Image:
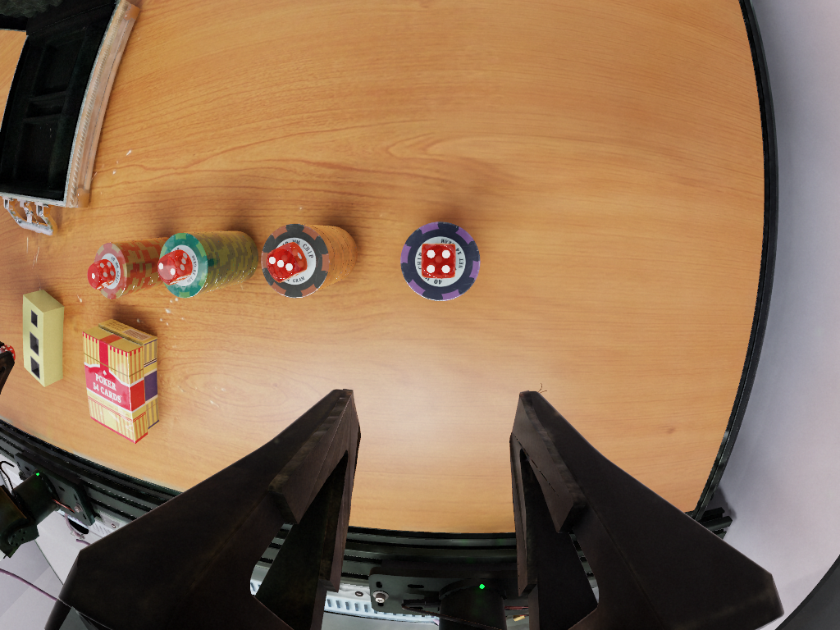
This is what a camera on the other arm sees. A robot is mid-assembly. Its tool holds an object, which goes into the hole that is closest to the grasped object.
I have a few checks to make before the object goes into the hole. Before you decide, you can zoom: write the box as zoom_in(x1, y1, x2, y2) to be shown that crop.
zoom_in(0, 280, 100, 380)
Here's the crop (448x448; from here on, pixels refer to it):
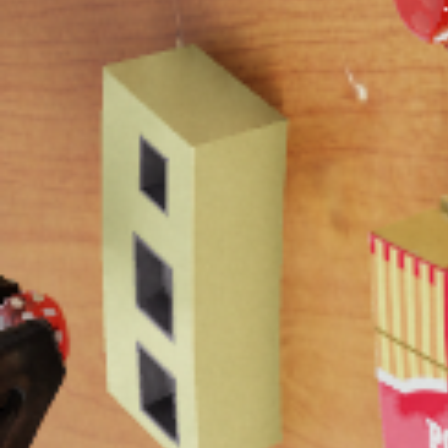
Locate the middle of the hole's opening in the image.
(153, 288)
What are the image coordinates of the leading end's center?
(56, 331)
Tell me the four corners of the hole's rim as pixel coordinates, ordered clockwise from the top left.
(135, 237), (170, 270), (172, 338), (137, 304)
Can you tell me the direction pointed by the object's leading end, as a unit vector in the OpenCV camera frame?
[0.02, -0.11, 0.99]
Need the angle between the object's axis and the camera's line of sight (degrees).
63
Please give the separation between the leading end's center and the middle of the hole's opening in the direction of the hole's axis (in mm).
32.8
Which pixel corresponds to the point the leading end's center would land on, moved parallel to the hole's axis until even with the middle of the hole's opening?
(153, 294)
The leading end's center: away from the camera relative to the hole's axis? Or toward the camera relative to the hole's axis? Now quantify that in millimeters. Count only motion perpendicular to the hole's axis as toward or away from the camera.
Can't tell exactly from this view: somewhere between 3.0 mm toward and 7.0 mm away. A closer look or another angle would help.
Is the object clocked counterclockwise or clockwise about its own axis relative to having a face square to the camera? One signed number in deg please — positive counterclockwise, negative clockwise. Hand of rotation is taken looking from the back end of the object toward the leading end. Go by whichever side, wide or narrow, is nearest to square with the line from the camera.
-34
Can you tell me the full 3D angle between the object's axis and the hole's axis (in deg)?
7
